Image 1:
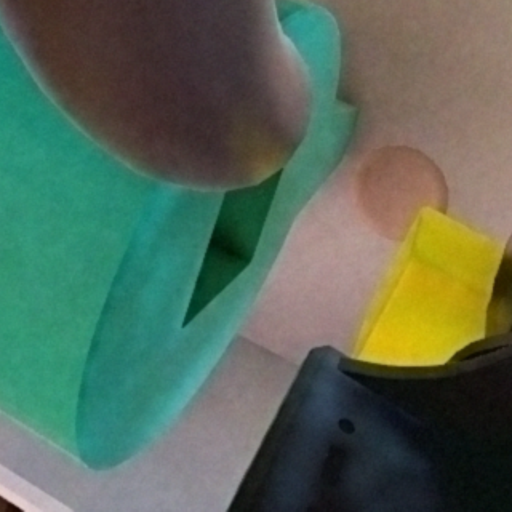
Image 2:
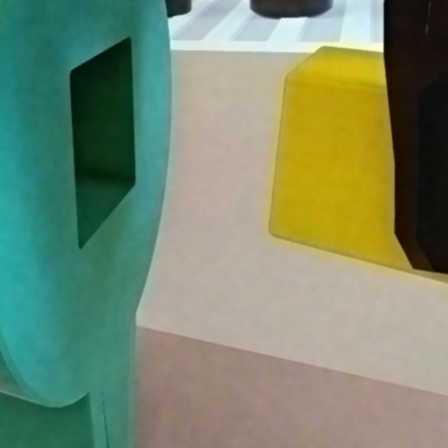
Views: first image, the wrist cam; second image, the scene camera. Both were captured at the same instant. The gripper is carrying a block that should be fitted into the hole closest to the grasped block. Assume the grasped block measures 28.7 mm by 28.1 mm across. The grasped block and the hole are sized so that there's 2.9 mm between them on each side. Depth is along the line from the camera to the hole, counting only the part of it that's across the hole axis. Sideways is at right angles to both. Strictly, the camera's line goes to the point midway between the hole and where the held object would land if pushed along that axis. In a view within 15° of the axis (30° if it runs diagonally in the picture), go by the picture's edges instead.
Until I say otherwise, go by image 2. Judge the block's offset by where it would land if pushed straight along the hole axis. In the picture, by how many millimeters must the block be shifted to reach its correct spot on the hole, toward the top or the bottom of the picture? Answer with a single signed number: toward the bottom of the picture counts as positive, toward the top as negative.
+3.1 mm

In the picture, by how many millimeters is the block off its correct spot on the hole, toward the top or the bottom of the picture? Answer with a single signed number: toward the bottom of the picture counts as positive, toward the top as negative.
-3.1 mm

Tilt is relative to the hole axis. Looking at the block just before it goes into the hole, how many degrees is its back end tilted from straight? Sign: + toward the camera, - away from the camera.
+4.5°

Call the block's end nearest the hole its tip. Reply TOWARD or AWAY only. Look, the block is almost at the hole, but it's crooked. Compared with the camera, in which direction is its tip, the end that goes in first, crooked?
AWAY

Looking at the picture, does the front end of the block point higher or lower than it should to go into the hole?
higher

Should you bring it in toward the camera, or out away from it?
In toward the camera
